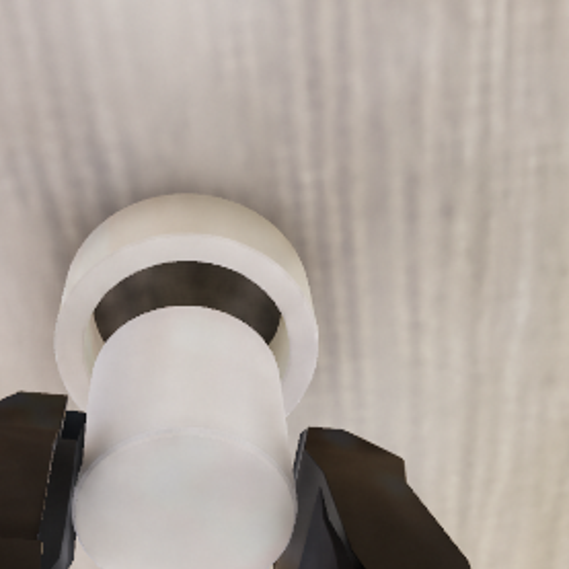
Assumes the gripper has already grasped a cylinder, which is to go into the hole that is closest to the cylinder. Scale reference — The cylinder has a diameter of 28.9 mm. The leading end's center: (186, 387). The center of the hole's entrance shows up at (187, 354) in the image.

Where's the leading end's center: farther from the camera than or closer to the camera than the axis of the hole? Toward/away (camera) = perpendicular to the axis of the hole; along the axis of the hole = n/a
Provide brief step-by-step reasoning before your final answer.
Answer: Leading end at (186, 387), hole at (187, 354)
Gap along the axis ≈ 3.8 mm
Pushed straight in, it lands at (186, 373)
Its miss has a component of 18.9 px farther from the camera
Scale that way ≈ 5.34 px/mm
Offset = 18.9 / 5.34 = 3.5 mm
Answer: farther

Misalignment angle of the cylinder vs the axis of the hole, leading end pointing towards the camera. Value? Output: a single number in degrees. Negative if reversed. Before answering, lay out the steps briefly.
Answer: If it were straight, the cylinder would be seen about 35° from end-on
It's seen about 34° from end-on
Its rear end leans 35 - 34 = 1° closer to the camera, so its leading end points farther from the camera
Answer: -1

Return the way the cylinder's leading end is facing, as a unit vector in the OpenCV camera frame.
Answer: [-0.03, -0.55, 0.83]
